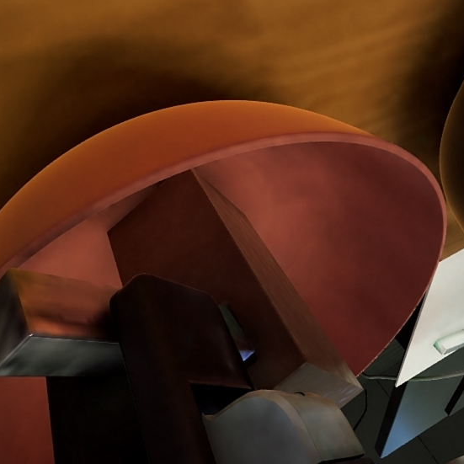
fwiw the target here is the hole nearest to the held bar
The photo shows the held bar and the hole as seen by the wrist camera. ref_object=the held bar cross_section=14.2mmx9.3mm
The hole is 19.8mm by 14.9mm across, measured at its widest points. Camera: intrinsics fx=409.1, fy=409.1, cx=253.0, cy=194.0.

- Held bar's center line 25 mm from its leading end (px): (160, 334)

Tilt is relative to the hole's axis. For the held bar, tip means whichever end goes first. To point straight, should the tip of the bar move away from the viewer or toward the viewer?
toward

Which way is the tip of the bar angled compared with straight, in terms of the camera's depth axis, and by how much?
Away from the camera, 2.9°

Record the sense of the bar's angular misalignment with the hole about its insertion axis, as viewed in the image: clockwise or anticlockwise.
anticlockwise

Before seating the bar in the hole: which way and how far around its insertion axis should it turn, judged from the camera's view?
clockwise 4.1°
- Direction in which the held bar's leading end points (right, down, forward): [0.50, 0.33, 0.80]
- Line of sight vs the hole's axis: 36.1 deg

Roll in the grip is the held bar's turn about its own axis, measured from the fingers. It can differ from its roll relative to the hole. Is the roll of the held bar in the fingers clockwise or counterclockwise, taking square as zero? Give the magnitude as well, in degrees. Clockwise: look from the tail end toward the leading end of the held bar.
6.3 deg counterclockwise
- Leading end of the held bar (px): (229, 340)
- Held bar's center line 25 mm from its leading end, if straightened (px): (164, 311)
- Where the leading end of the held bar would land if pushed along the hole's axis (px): (236, 343)

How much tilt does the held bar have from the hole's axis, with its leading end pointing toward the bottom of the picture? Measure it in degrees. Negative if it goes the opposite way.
-9.7

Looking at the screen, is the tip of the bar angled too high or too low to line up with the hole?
Too high
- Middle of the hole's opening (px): (220, 345)

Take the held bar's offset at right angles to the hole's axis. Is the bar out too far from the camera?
No

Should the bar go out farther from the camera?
Yes
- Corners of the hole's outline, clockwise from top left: (186, 332), (226, 298), (258, 359), (212, 397)
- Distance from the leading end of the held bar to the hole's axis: 5.0 mm
